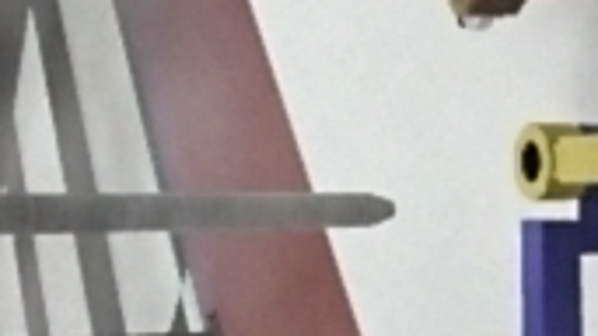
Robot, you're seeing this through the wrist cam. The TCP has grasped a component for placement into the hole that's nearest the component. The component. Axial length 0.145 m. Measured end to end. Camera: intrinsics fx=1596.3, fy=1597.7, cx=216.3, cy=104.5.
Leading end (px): (389, 209)
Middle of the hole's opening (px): (530, 161)
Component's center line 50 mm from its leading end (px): (148, 212)
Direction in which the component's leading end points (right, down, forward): [0.80, 0.03, 0.60]
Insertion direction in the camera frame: [0.96, 0.01, 0.29]
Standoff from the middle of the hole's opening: 27.2 mm
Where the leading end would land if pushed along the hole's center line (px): (532, 208)
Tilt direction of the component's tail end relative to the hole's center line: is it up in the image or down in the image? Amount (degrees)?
0°
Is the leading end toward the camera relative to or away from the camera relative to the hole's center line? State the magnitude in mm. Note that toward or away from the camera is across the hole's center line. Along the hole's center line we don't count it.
Toward, 0.3 mm
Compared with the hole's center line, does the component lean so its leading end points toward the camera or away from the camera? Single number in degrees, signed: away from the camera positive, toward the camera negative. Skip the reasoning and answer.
20
